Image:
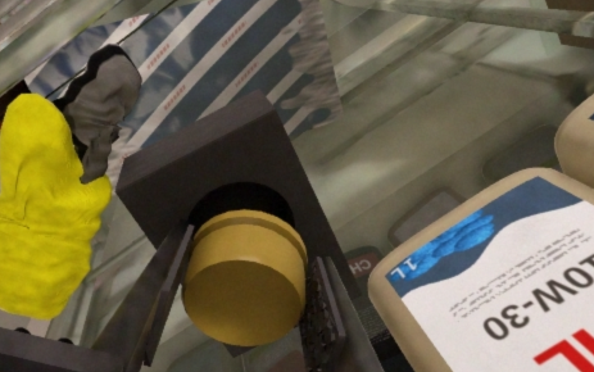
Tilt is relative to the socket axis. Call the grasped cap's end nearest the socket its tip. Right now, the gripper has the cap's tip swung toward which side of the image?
Right
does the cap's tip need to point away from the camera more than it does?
yes
